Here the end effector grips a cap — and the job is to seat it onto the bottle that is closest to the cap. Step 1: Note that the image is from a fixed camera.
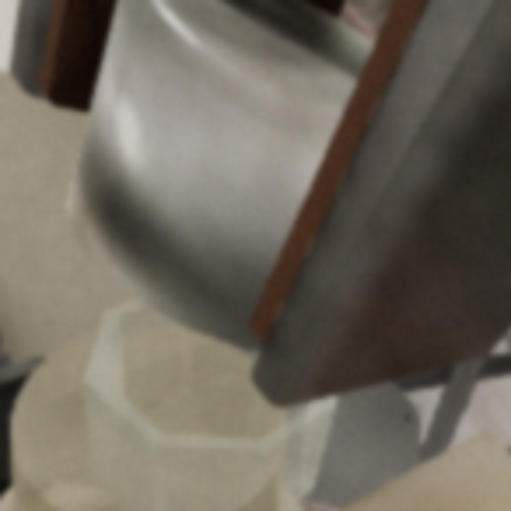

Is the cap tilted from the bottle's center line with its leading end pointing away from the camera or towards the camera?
Towards

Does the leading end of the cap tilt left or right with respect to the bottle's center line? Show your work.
Leading end at [248, 249]
20 mm back along its center line: [332, 57]
If it were straight, that would be at [270, 42]
The difference has a component of 65.1 px right
At about 13.47 px/mm, that's 65.1 / 13.47 = 4.8 mm
Its top leans asin(4.8 / 20) = 14° that way, so its leading end points left
Final answer: Left

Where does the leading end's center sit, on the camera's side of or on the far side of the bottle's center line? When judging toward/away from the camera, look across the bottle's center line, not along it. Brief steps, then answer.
Leading end at [248, 249], bottle at [222, 356]
Gap along the axis ≈ 10.8 mm
Pushed straight on, it lands at [240, 329]
Its miss has a component of 28.4 px away from the camera
Scale that way ≈ 6.74 px/mm
Offset = 28.4 / 6.74 = 4.2 mm
Final answer: Far side
